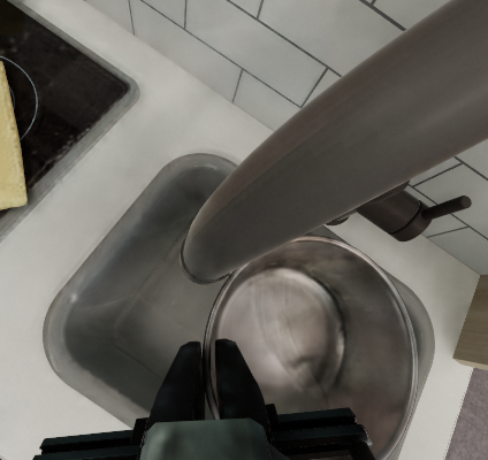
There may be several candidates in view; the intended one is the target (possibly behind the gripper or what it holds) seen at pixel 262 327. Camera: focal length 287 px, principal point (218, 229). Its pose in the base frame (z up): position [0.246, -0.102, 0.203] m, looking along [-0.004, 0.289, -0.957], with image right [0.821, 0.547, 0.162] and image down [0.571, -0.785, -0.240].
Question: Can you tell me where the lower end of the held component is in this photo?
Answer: (277, 336)
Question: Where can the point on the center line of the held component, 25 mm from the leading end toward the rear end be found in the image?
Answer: (295, 343)
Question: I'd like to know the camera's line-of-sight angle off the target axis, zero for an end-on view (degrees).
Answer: 18
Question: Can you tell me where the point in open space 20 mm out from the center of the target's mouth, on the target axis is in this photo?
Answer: (272, 330)
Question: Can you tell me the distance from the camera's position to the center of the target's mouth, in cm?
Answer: 20.8 cm
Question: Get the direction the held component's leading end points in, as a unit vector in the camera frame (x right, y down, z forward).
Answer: [-0.22, 0.19, 0.96]
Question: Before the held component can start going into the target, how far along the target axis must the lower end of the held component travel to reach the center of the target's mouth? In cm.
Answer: 0.59 cm
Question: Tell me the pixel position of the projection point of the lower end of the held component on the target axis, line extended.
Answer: (264, 328)
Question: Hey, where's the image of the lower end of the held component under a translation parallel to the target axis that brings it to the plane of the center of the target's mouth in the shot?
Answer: (274, 335)
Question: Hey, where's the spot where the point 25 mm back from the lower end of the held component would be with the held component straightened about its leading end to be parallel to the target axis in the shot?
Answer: (292, 341)
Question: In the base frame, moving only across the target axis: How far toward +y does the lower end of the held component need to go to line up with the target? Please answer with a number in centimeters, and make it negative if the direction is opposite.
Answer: -0.01
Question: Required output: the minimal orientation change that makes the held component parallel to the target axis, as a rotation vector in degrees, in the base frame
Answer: [0, -4, 0]
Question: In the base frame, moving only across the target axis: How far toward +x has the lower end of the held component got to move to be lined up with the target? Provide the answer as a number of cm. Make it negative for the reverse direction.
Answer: -1.00
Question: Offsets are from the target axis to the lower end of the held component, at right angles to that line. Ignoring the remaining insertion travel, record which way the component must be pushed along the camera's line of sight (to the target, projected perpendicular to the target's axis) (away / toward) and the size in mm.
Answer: Toward, 9.6 mm
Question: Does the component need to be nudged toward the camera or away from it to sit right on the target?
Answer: Toward it
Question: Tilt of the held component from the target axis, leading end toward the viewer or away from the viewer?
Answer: toward
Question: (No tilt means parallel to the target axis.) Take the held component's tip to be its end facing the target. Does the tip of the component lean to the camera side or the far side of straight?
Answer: It leans to the camera side, by 4°.
